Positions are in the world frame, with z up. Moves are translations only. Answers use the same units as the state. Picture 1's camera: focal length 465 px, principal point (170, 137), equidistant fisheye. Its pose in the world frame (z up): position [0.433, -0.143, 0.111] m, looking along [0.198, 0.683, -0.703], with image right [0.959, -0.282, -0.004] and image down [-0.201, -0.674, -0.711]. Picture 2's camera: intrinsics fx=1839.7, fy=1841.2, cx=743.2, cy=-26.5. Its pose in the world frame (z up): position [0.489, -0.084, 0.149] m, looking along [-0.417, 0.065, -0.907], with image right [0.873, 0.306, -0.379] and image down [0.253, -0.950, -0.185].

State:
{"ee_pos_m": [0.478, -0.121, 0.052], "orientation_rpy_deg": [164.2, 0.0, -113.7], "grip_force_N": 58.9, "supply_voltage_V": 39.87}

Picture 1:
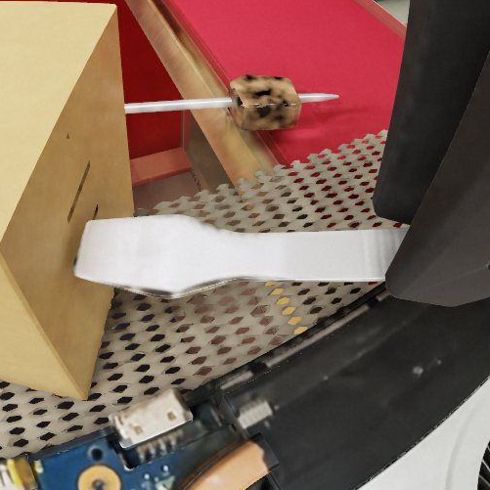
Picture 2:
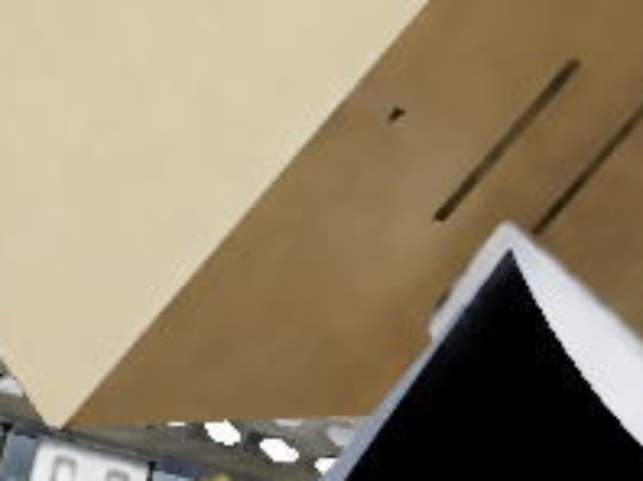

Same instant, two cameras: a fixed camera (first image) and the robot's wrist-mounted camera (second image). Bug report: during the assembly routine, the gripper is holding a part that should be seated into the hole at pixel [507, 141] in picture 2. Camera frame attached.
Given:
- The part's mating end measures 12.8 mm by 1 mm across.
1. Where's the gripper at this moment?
[0.478, -0.121, 0.052]
